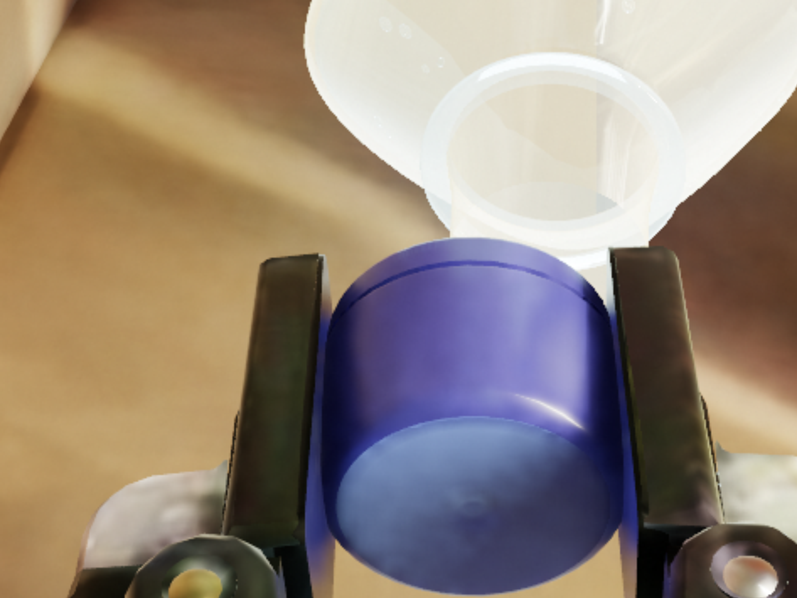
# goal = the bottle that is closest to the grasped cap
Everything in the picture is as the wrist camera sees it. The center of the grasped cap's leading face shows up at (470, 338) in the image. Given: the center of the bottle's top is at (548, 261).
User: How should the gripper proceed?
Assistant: Swing the grasped cap's tail end 5° left and 3° towards the camera, pivoting on its leading end. Move the grasped cap 0.79 cm right and 0.76 cm away from the camera. Then slide it straight on.
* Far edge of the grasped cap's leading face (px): (465, 435)
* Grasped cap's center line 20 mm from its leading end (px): (472, 494)
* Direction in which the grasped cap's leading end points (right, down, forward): [0.01, -0.60, 0.80]
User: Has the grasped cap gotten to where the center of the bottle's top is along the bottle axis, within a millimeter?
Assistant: No
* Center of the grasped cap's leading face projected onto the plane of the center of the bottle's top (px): (483, 204)
